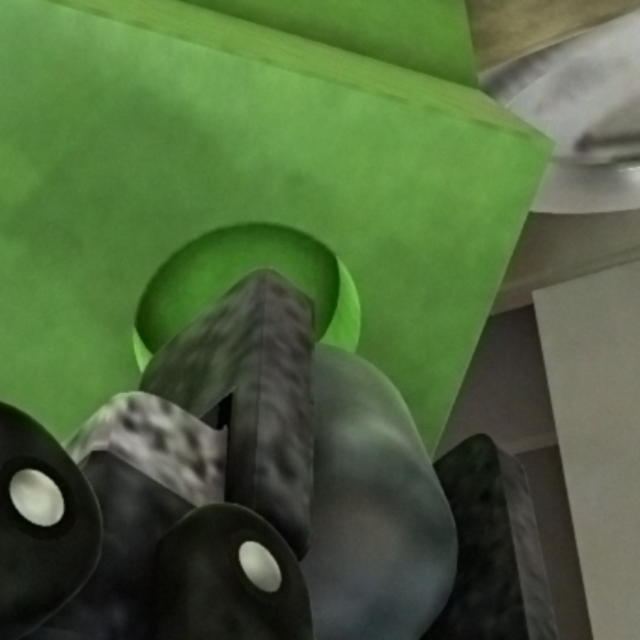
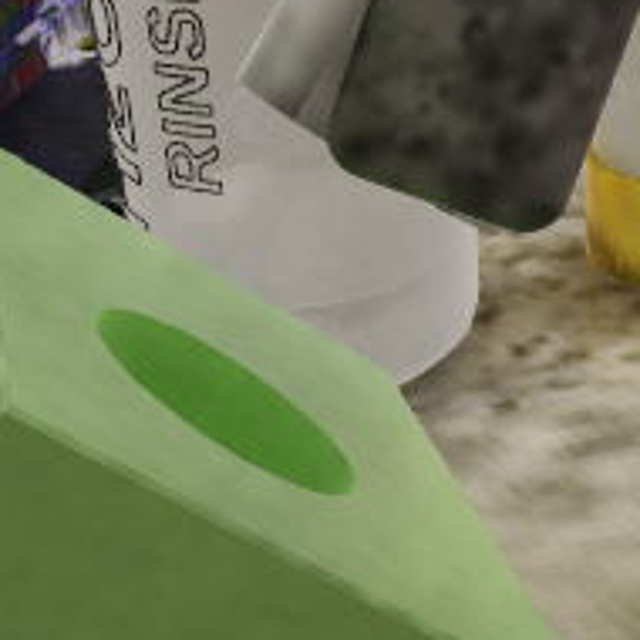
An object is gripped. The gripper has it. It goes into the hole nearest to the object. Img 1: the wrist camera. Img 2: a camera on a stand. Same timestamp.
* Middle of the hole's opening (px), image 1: (249, 329)
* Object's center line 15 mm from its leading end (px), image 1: (304, 535)
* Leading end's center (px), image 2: (368, 155)

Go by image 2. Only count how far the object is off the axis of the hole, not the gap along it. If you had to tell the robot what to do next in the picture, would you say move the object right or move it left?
I'd say move it right.
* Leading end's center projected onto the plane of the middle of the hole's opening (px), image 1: (251, 348)
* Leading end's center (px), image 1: (287, 457)
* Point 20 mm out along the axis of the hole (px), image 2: (334, 242)

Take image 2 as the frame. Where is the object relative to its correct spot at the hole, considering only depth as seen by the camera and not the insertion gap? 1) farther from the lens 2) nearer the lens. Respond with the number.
2

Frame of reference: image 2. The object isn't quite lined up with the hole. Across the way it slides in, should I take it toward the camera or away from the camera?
away
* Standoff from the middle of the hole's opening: 29.3 mm
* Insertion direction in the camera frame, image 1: [-0.19, -0.32, 0.93]
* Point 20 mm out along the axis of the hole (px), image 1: (272, 397)
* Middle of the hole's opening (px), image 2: (227, 399)

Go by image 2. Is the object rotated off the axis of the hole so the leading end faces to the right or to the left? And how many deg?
3° right
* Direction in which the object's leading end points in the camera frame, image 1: [-0.13, -0.34, 0.93]
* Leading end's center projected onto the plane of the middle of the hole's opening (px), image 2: (207, 391)
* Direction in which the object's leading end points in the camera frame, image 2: [-0.50, 0.83, 0.24]

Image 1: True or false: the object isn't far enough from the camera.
False

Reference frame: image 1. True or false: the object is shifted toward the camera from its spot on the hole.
False
